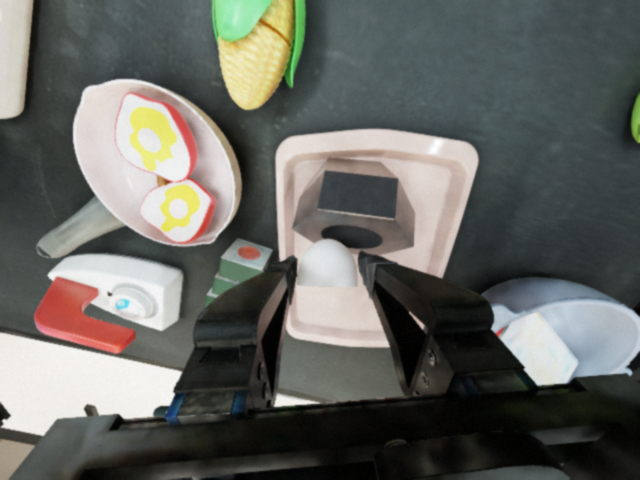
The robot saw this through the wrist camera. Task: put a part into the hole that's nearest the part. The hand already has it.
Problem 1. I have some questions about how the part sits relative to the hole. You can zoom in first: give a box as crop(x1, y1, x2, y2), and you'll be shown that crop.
crop(210, 160, 400, 350)
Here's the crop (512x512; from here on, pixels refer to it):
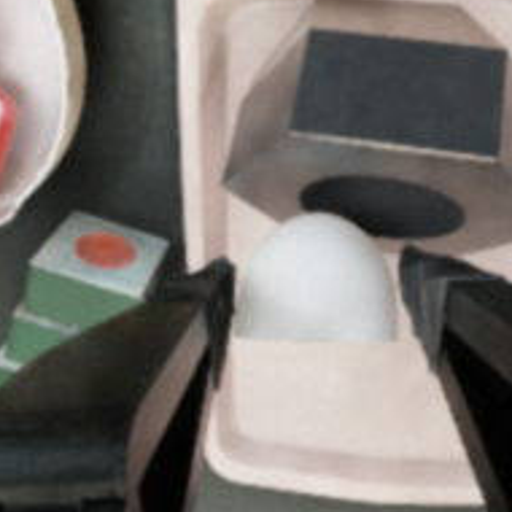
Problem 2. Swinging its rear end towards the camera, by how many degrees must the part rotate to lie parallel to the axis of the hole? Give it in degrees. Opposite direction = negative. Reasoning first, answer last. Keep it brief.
If it were straight, the part would be seen about 70° from end-on
It's seen about 80° from end-on
Its rear end leans 80 - 70 = 10° further from the camera, so its leading end points nearer to the camera
So: 10
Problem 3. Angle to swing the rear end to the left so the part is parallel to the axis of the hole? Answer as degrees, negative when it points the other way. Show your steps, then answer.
Leading end at (318, 213)
30 mm back along its center line: (315, 339)
If it were straight, that would be at (296, 336)
The difference has a component of 17.7 px to the right
At about 4.34 px/mm, that's 17.7 / 4.34 = 4.1 mm
Its rear end leans asin(4.1 / 30) = 8° that way, so its leading end points to the left
So: 8
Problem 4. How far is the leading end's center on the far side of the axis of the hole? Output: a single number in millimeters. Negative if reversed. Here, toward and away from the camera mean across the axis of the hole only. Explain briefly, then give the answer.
Leading end at (318, 213), hole at (379, 211)
Gap along the axis ≈ 4.1 mm
Pushed straight in, it lands at (321, 197)
Its miss has a component of 3.9 px nearer to the camera
Scale that way ≈ 1.46 px/mm
Offset = 3.9 / 1.46 = 2.7 mm
So: -2.7
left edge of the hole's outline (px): (297, 198)
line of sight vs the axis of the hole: 69°
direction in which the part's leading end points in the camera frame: [0.03, -0.98, 0.18]
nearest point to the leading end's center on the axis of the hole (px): (377, 226)
